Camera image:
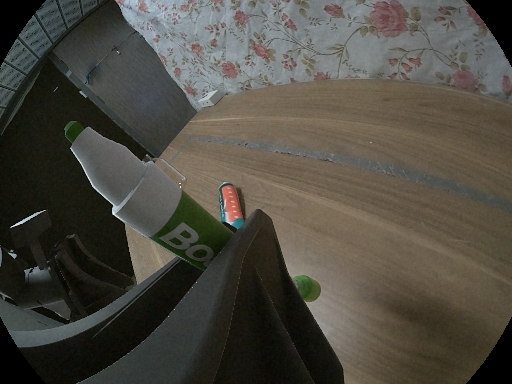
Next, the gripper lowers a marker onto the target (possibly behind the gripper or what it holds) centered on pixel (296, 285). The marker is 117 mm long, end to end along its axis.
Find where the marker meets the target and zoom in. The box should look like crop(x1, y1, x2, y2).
crop(250, 240, 350, 340)
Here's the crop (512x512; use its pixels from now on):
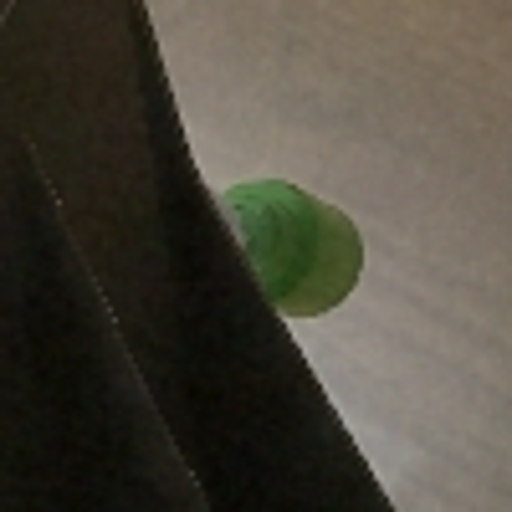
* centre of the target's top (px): (236,234)
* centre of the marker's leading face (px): (172,254)
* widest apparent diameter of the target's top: 89 px
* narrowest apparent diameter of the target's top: 80 px
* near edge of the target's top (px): (276,247)
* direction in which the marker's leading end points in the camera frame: [0.52, 0.61, 0.60]
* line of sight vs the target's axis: 23°
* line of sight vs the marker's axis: 28°
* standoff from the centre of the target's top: 10.9 mm
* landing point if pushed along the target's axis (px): (210,266)

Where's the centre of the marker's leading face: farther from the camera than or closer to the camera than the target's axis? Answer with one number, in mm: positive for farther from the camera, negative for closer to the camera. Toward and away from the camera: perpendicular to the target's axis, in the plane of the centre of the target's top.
+1.8

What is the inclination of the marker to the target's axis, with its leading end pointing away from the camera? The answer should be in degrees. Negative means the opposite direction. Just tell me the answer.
-2
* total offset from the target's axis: 5.0 mm
